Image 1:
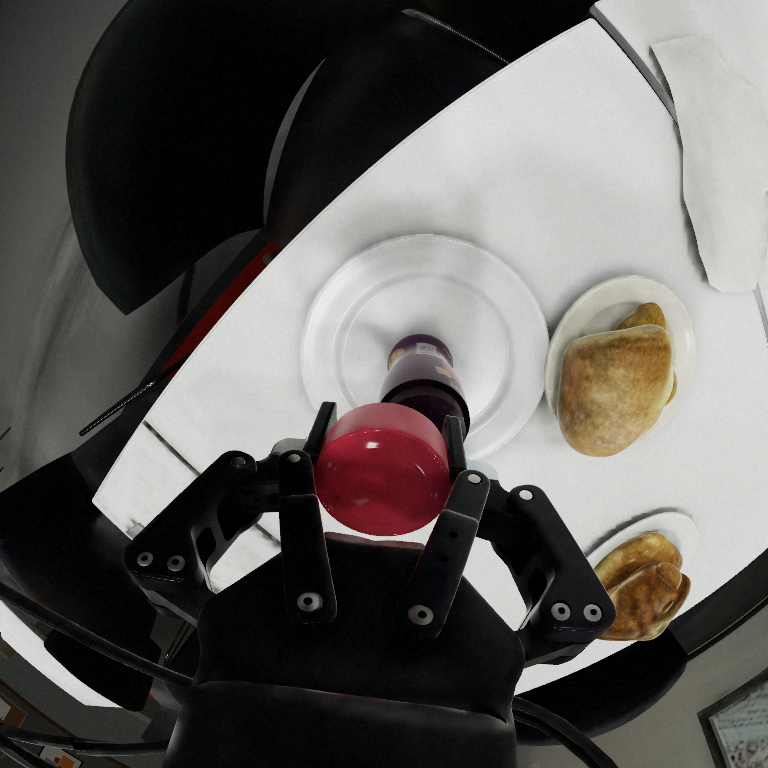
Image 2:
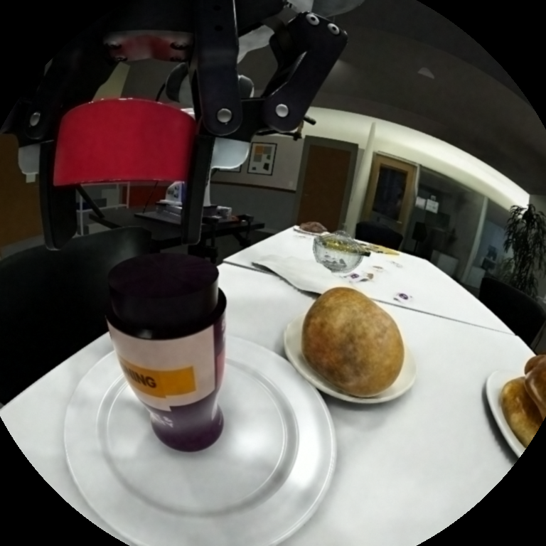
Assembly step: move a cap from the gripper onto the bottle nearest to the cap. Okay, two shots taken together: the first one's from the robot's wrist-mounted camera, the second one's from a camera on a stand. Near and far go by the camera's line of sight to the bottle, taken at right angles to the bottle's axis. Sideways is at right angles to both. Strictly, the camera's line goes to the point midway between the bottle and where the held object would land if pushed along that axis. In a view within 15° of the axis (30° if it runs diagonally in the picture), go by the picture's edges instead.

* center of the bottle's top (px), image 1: (423, 434)
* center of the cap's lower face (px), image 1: (385, 457)
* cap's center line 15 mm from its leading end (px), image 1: (382, 479)
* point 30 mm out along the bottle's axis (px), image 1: (424, 469)
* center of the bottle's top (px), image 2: (163, 270)
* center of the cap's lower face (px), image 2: (120, 180)
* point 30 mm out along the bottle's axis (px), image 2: (165, 185)
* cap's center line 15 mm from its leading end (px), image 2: (126, 138)
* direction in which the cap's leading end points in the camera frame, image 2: [-0.16, 0.92, 0.36]
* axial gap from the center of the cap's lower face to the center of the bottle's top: 31.6 mm
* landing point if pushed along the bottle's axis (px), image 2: (122, 266)
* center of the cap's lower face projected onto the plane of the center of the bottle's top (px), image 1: (389, 421)
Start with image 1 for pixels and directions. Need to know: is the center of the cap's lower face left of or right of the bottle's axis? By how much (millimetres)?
16.3 mm left
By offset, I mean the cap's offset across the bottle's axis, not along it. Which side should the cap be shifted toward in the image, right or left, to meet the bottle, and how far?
Right, 16.3 mm
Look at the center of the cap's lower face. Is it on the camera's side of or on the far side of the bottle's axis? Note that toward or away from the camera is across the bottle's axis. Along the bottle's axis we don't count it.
camera's side
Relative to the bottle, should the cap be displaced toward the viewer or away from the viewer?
Away from the viewer
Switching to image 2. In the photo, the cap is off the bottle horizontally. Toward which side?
The left side
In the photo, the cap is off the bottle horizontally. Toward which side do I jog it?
The right side
